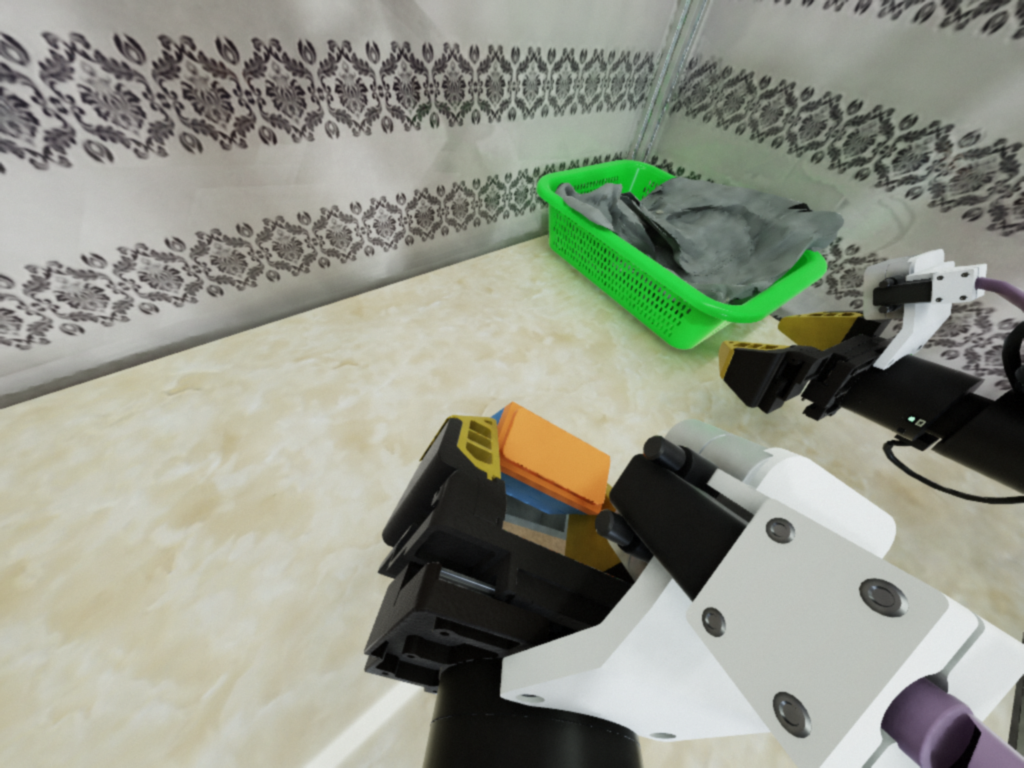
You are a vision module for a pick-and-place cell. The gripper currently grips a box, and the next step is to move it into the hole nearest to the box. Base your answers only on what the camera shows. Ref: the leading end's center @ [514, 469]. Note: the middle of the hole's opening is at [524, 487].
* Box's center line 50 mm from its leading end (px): [558, 457]
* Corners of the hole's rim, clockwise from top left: [484, 441], [572, 476], [564, 532], [466, 501]
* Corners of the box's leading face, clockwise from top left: [480, 424], [561, 466], [549, 514], [459, 471]
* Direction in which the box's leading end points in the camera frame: [-0.43, 0.36, 0.83]
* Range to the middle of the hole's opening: 20.0 cm
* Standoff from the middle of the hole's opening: 1 mm
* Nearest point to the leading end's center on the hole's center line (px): [525, 487]

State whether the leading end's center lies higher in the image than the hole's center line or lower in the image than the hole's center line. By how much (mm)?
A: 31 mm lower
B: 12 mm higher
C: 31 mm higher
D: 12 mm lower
B

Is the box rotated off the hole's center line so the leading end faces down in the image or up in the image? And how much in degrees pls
Down, 1 degree

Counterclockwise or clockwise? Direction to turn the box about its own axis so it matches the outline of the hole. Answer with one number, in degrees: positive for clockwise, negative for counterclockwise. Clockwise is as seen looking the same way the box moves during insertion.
-6

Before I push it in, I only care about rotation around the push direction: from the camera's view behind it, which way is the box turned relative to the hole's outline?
Clockwise

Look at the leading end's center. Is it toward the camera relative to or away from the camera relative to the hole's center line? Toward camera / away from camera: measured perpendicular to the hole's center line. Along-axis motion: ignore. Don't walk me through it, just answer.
Toward

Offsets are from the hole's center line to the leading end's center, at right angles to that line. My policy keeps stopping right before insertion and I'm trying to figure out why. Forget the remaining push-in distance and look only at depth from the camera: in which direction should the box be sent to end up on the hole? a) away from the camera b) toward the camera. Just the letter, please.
a

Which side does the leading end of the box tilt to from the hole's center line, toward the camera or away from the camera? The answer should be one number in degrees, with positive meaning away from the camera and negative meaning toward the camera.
0
